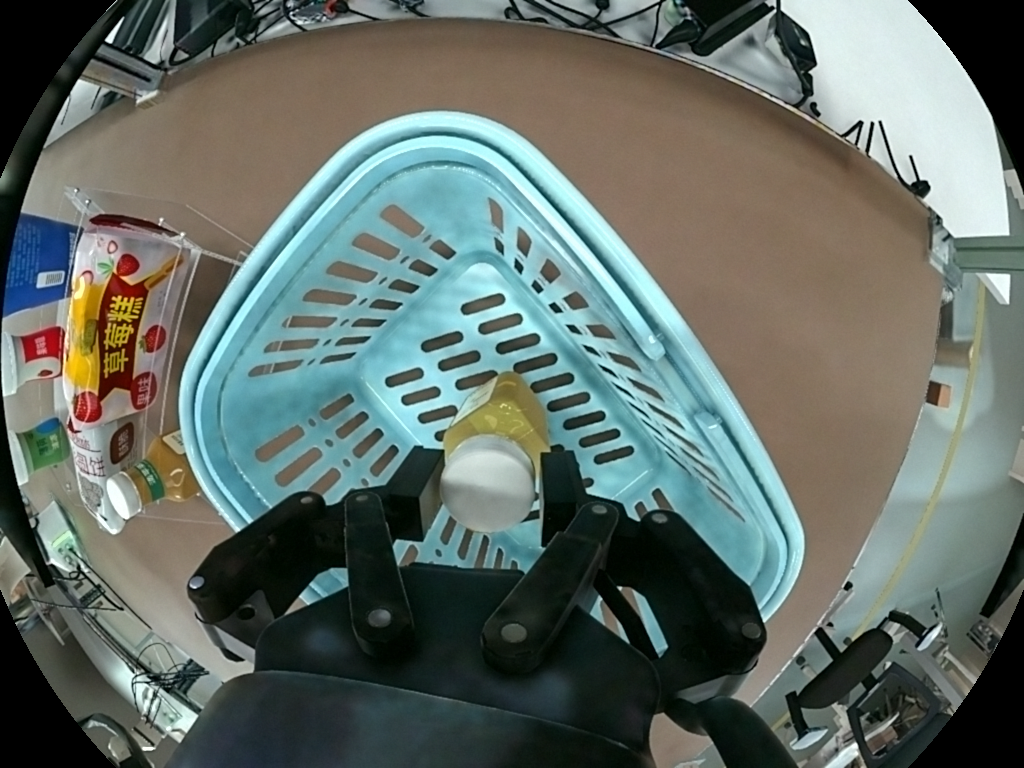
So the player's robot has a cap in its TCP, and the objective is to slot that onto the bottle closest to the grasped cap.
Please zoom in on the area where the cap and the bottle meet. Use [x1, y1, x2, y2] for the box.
[370, 330, 630, 590]
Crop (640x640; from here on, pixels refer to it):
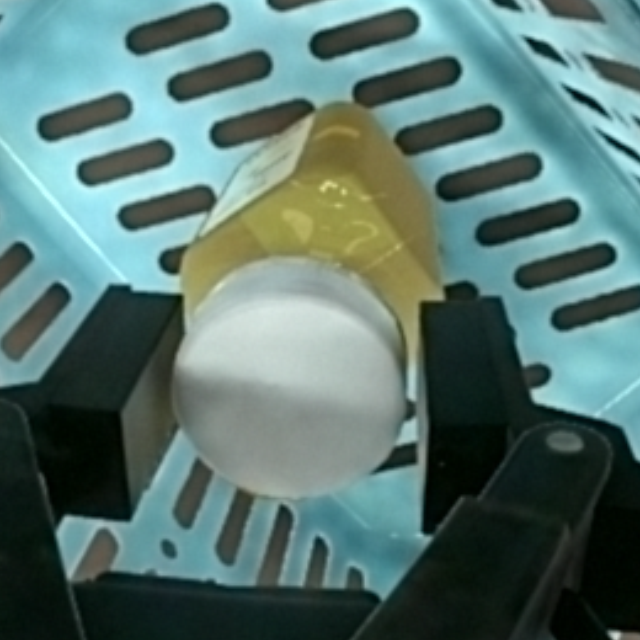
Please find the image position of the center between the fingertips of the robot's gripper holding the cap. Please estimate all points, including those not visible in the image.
(303, 335)
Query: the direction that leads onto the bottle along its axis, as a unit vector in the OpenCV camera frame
[0.05, -0.20, 0.98]
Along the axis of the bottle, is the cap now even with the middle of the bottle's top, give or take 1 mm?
No
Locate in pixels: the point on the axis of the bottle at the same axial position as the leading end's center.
(276, 444)
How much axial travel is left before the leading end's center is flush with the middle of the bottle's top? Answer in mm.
5.0 mm
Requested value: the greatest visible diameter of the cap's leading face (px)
221
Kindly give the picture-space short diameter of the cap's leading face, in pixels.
195
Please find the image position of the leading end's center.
(296, 358)
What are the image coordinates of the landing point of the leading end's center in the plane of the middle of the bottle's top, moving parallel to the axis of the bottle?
(299, 346)
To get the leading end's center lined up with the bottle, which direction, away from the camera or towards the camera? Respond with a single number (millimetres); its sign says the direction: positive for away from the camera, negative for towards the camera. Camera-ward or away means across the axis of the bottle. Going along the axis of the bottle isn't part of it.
18.3
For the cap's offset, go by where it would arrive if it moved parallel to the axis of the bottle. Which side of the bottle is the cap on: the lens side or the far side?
the lens side
